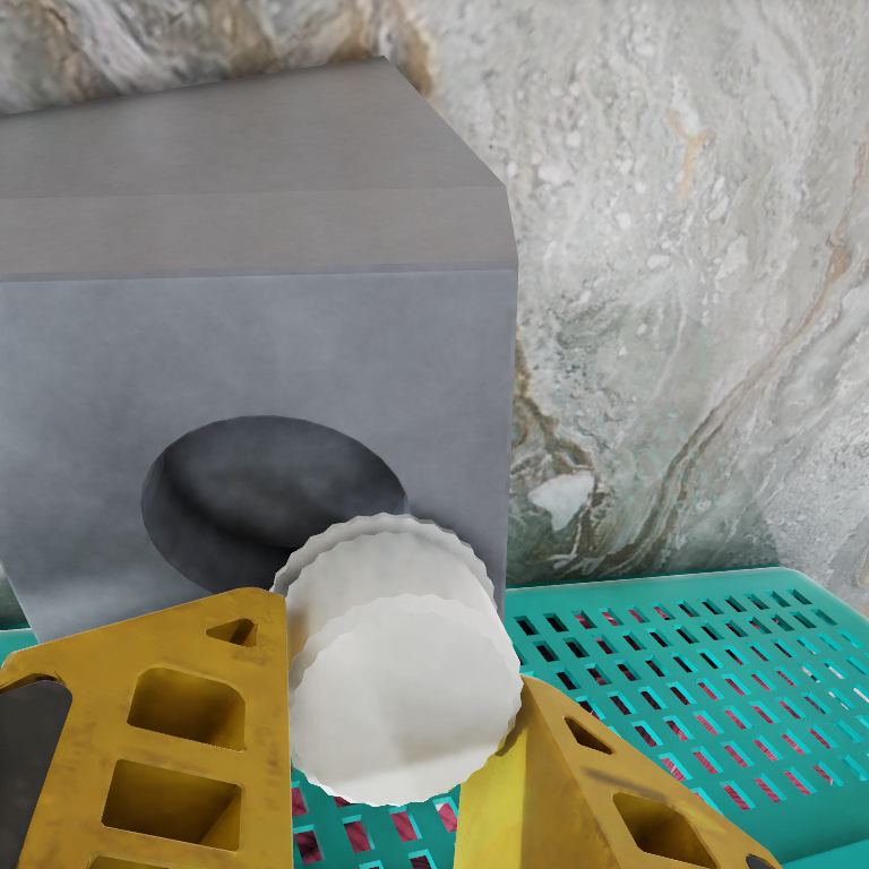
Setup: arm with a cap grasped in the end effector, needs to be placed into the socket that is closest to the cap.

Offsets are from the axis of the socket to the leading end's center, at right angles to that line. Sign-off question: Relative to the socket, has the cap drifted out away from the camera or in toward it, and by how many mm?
Out away from the camera, 10.9 mm

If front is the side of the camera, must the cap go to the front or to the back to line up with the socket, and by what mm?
To the front, 10.9 mm.

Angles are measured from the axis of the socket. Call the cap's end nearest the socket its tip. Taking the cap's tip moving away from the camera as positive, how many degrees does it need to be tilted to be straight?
-21°

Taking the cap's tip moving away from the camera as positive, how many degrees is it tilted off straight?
21°

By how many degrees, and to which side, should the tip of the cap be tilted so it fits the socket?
8° to the right

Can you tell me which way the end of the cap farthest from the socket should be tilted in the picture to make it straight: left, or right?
Left
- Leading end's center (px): (380, 620)
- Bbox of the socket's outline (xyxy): [140, 415, 412, 608]
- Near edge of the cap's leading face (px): (388, 512)
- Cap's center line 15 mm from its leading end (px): (397, 682)
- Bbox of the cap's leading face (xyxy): [261, 513, 494, 719]
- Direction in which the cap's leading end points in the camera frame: [-0.19, -0.32, 0.93]
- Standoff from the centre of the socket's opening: 6.5 mm
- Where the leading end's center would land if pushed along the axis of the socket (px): (382, 585)
